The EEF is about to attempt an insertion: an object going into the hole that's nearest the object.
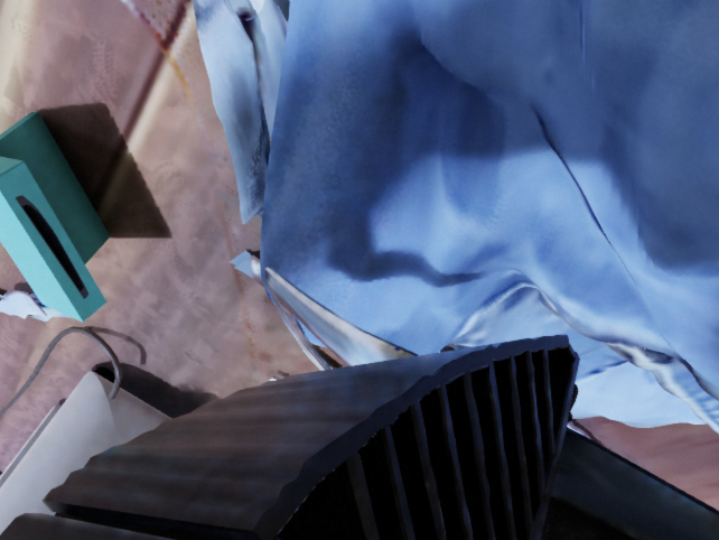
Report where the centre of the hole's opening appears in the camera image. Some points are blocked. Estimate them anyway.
[57, 247]
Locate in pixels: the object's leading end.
[291, 328]
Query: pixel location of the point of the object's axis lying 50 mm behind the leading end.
[375, 374]
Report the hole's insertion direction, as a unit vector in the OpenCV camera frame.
[-0.80, -0.16, 0.58]
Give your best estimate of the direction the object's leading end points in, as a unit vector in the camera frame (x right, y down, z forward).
[-0.41, -0.02, 0.91]
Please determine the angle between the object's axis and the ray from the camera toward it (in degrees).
22.8°
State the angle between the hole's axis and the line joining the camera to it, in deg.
31.4°
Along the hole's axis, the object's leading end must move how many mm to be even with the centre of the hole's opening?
115 mm
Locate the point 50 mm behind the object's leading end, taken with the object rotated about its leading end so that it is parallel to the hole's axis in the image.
[456, 385]
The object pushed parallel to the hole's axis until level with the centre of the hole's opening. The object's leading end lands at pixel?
[66, 251]
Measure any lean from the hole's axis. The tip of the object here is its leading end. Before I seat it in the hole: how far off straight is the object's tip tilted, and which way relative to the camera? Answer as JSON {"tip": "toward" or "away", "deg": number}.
{"tip": "away", "deg": 30.7}
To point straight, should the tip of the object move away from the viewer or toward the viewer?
toward
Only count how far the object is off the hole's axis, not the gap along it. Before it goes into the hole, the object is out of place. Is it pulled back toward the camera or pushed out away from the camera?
Pushed out
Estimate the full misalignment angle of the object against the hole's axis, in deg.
30.9°
